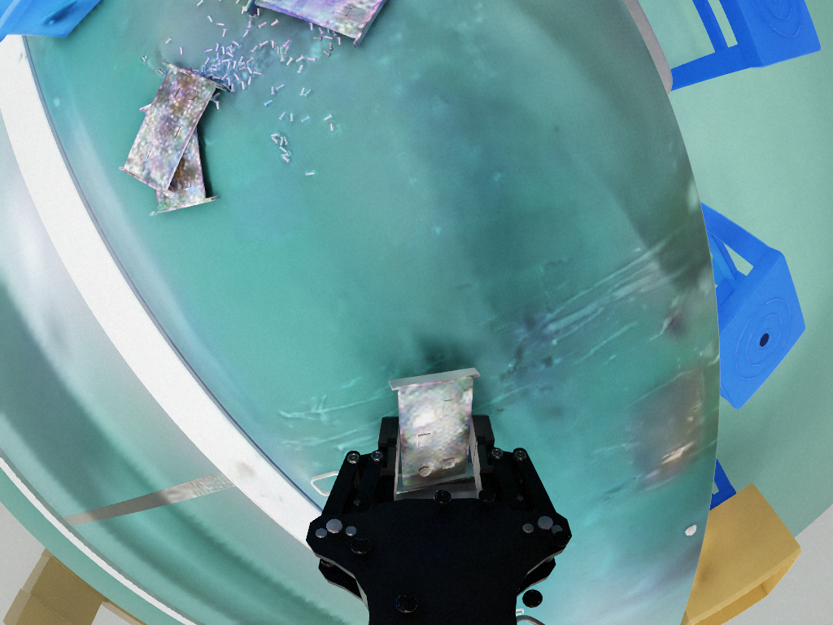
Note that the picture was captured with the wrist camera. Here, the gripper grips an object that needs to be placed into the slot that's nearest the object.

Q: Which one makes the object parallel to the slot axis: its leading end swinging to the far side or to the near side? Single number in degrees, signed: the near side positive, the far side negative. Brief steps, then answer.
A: If it were straight, the object would be seen about 41° from end-on
It's seen about 44° from end-on
Its tail end leans 44 - 41 = 3° to the far side, so its leading end points to the near side
So: -3

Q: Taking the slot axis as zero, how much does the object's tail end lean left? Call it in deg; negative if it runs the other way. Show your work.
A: Leading end at (434, 479)
50 mm back along its center line: (434, 402)
If it were straight, that would be at (432, 406)
The difference has a component of 2.5 px right
At about 2.23 px/mm, that's 2.5 / 2.23 = 1.1 mm
Its tail end leans asin(1.1 / 50) = 1° that way, so its leading end points left
So: -1

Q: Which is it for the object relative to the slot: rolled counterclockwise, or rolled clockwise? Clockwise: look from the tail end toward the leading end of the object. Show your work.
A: Across its leading end, its midline runs from (392, 487) to (474, 470)
Matched to the slot, that would run from (391, 479) to (476, 477)
So it's rolled about 15° counterclockwise
So: counterclockwise

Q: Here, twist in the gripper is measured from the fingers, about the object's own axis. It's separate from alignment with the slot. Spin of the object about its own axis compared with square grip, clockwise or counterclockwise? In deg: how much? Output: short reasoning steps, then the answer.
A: Across its leading end, its midline runs from (392, 487) to (474, 470)
Square in the fingers, that would run from (391, 479) to (476, 478)
So it's rolled about 16° counterclockwise
So: counterclockwise, 16°

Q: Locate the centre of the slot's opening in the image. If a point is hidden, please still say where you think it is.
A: (434, 482)

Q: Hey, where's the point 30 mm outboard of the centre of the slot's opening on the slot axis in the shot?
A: (433, 443)

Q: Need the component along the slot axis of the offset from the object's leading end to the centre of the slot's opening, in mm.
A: 2.6 mm

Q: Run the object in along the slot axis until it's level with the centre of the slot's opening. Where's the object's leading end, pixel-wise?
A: (434, 482)

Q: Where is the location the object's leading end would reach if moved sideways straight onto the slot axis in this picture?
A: (434, 479)

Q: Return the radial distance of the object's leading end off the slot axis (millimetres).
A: 0.2 mm
